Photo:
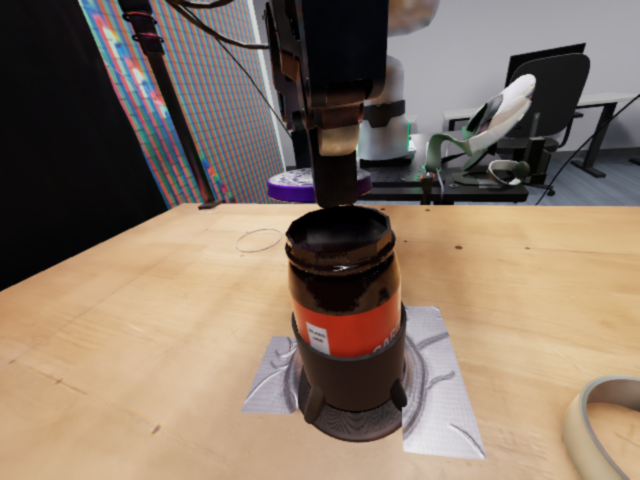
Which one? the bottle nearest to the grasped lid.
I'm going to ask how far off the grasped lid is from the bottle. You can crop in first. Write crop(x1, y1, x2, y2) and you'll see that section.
crop(210, 120, 420, 330)
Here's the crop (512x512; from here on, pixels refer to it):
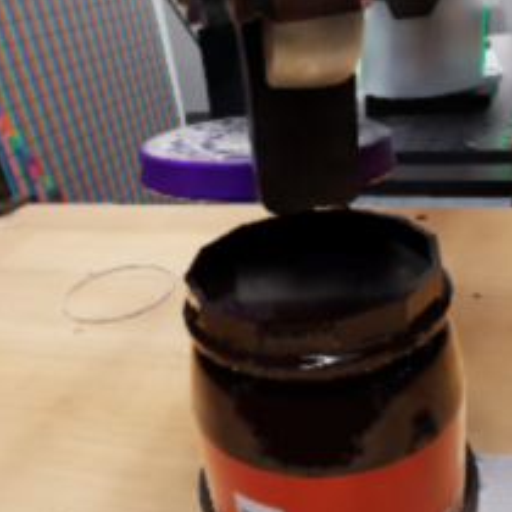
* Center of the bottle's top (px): (310, 255)
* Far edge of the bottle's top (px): (301, 209)
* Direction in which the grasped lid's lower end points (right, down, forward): [0.06, 0.91, 0.40]
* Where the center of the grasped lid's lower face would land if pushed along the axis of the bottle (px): (274, 216)
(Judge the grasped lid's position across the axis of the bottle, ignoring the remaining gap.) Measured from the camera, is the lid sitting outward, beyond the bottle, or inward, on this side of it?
Outward
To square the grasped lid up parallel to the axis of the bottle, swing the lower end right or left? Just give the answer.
Right
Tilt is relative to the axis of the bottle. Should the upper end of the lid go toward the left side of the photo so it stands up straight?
Yes
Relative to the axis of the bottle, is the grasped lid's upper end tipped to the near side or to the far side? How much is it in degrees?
Far side, 5°
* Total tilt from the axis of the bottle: 7°
